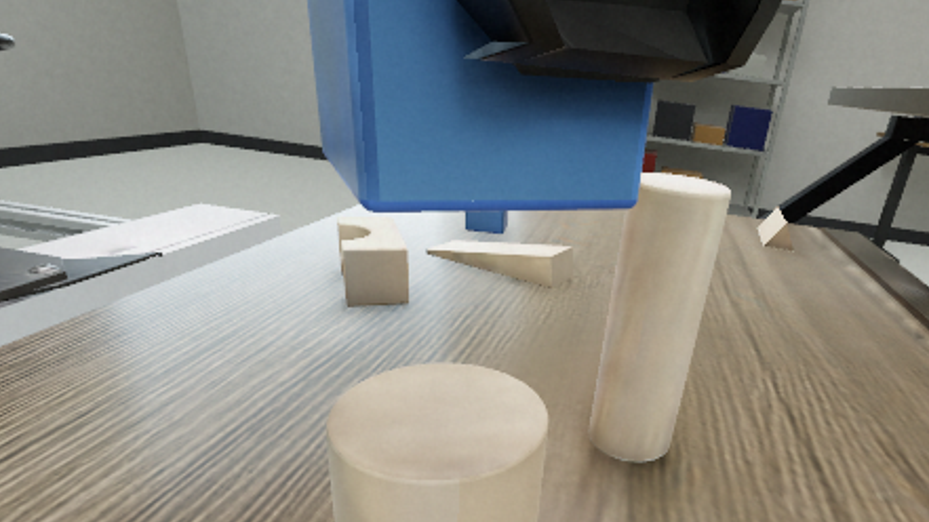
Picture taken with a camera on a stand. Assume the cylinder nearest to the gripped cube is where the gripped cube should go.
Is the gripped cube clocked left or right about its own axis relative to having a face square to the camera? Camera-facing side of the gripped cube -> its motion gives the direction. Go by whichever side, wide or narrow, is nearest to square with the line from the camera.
right

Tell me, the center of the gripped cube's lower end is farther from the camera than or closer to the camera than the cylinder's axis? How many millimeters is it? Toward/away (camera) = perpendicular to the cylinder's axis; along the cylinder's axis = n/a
farther, 1 mm

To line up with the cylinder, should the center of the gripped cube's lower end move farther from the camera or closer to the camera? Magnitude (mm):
closer, 1 mm
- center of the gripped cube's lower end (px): (469, 182)
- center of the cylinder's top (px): (442, 410)
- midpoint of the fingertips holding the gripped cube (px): (530, 68)
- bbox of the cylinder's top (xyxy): [325, 361, 549, 480]
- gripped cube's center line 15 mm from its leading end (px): (471, 33)
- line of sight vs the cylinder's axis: 57°
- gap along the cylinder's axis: 30 mm
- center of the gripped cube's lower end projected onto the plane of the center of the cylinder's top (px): (464, 405)
